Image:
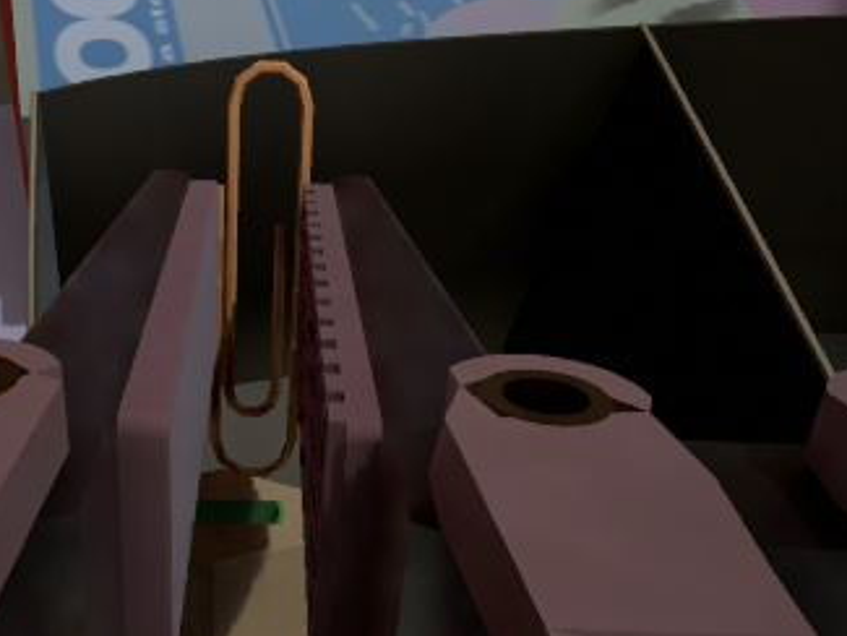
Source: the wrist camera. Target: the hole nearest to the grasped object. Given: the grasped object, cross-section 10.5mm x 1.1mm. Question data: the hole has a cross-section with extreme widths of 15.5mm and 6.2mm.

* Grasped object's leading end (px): (252, 476)
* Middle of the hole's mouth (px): (218, 511)
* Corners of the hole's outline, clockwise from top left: (160, 499), (279, 501), (280, 523), (155, 521)
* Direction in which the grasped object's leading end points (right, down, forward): [-0.02, 0.91, 0.41]
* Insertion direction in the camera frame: [-0.01, 0.91, 0.41]
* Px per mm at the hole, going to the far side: 3.6
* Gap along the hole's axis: 6 mm
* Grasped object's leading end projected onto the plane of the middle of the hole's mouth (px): (251, 522)
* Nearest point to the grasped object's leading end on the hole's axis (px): (218, 466)
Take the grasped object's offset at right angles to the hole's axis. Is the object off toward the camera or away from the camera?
toward the camera
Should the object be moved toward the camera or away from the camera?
away from the camera
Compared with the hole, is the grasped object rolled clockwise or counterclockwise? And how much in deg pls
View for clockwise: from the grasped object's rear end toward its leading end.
Clockwise, 0.7°
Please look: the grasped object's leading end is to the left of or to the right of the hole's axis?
Right
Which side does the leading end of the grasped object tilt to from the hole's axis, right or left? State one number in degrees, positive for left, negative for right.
0.7
